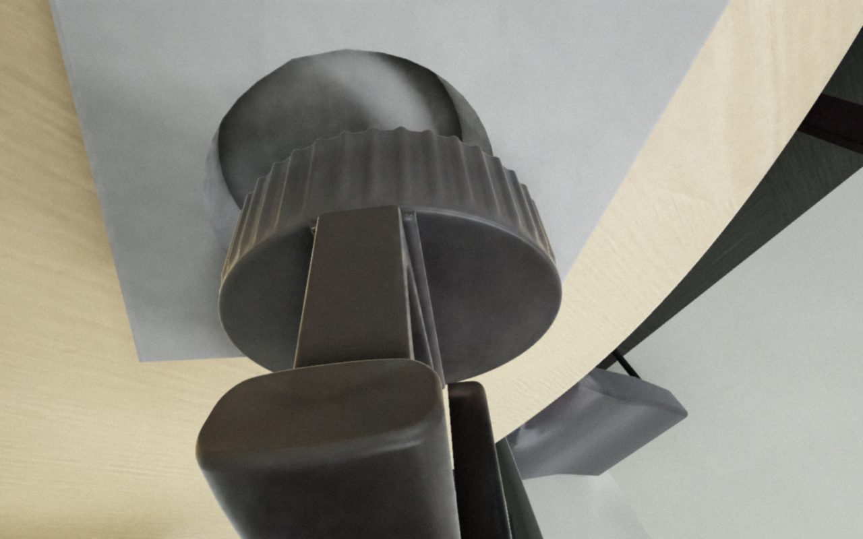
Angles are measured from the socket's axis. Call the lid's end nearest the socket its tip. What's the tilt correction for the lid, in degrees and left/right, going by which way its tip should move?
12° left

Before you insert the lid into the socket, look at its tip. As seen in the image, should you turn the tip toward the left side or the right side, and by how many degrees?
The left side, 12 degrees

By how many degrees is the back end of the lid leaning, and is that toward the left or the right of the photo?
12°, toward the left.

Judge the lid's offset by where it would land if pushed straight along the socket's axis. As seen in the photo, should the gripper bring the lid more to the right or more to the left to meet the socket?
It should bring it more to the left.

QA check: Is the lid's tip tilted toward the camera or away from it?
The tip is tilted 9° toward the camera.

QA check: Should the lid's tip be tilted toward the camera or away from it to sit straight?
The tip should be tilted 9° away from the camera.

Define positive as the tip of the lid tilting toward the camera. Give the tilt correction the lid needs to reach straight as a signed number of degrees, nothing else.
-9

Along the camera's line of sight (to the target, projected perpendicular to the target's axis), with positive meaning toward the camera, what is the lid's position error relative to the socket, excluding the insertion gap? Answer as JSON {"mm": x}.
{"mm": -7.0}

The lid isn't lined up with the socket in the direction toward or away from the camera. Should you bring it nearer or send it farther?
Nearer
